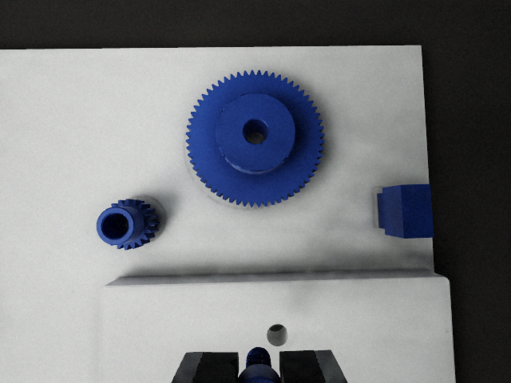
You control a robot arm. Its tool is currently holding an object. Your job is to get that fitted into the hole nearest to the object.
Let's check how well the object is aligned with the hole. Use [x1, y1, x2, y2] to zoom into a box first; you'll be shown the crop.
[200, 283, 300, 383]
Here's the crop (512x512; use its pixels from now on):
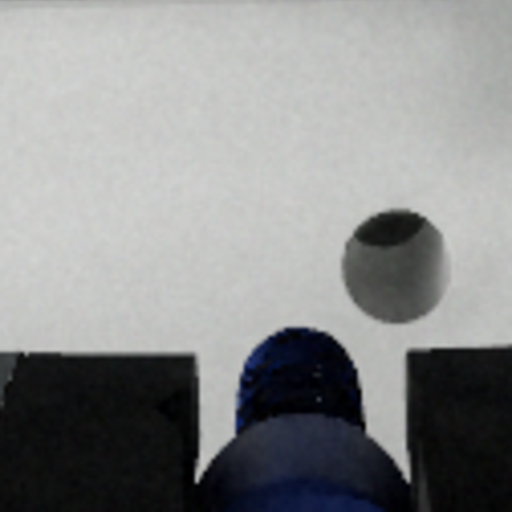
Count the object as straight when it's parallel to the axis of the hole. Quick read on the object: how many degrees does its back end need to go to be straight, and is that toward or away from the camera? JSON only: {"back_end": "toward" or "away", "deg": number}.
{"back_end": "away", "deg": 7}
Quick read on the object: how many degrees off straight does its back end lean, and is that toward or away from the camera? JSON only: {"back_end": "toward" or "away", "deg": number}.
{"back_end": "toward", "deg": 7}
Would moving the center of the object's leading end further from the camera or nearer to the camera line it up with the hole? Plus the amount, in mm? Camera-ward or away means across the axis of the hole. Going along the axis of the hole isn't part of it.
Further, 3.2 mm
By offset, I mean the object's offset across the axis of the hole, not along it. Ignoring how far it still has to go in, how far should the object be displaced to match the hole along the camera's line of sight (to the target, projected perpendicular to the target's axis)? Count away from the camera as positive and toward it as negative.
+3.2 mm
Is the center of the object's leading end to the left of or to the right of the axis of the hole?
Left
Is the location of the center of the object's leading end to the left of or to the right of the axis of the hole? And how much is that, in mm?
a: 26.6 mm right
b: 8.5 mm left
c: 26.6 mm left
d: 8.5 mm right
b
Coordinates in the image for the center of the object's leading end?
(299, 390)
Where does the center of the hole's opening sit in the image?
(397, 267)
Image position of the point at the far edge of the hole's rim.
(405, 322)
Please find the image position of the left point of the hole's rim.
(344, 275)
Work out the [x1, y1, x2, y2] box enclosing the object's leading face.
[237, 323, 360, 458]
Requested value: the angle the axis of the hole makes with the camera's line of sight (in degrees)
24 deg
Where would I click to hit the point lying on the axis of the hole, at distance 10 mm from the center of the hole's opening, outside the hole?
(410, 326)
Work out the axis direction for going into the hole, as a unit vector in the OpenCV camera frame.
[-0.02, 0.06, 1.00]
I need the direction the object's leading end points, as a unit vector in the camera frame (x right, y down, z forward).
[0.00, 0.19, 0.98]
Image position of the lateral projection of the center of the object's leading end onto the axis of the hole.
(430, 419)
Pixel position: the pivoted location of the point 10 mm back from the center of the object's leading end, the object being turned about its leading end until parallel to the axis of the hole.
(303, 478)
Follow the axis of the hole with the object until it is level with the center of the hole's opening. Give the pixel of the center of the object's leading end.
(291, 243)
